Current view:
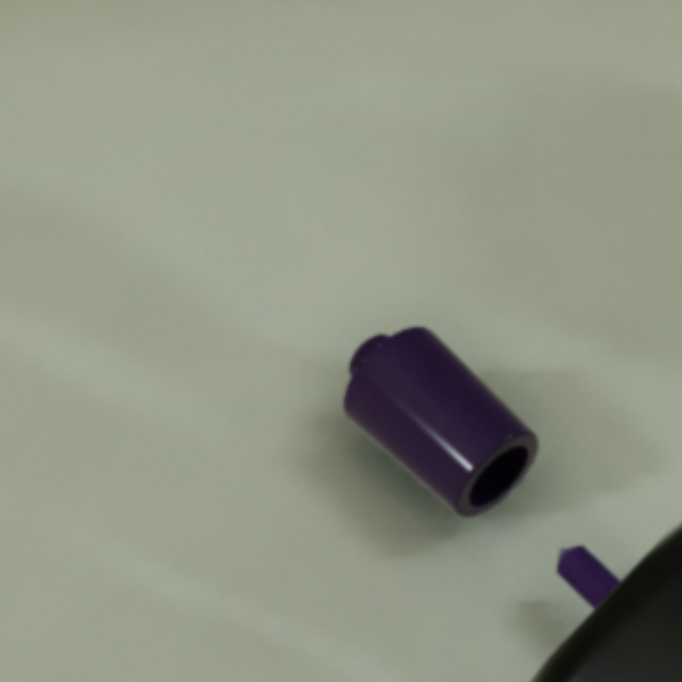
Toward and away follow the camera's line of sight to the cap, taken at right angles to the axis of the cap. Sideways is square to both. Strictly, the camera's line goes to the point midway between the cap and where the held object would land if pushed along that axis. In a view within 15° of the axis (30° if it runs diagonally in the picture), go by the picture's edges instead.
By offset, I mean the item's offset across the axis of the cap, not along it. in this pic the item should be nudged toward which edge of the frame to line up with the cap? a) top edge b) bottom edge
a

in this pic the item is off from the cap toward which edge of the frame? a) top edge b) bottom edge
b

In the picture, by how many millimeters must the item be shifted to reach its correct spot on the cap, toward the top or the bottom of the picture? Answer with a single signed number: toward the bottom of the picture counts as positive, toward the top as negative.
-1.6 mm
